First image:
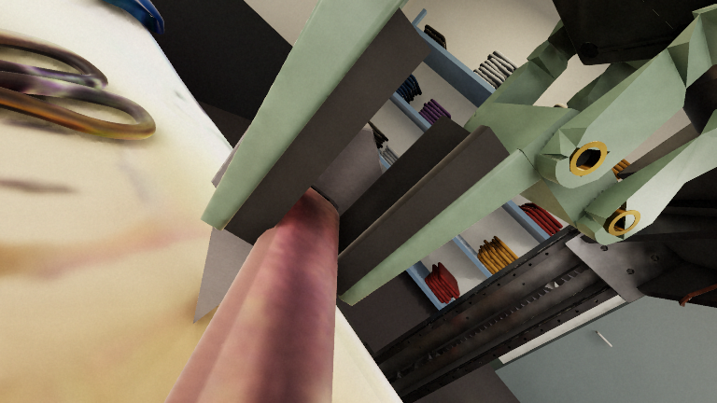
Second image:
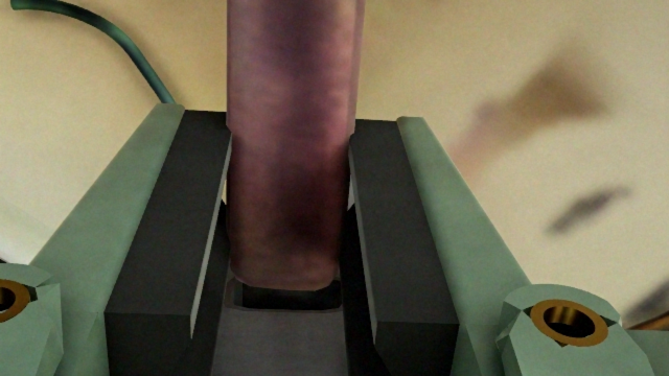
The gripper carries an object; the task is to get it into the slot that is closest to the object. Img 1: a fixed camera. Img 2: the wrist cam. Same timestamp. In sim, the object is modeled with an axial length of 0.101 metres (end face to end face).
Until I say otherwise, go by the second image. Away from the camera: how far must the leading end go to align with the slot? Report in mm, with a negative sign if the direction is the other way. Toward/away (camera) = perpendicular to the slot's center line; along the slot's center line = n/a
+2.6
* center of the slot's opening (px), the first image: (308, 199)
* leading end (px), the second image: (287, 282)
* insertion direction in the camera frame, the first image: [-0.06, -0.46, 0.88]
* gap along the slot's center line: 3.9 mm
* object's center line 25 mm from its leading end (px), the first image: (299, 248)
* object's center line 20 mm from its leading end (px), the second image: (291, 170)
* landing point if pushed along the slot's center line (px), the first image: (313, 194)
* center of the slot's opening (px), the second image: (289, 292)
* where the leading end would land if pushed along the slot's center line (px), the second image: (287, 301)
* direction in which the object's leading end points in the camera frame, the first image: [-0.06, -0.46, 0.88]
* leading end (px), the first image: (312, 199)

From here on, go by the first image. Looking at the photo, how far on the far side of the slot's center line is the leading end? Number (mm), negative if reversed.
-2.2

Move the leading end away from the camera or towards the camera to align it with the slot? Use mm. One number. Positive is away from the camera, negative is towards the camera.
+2.2
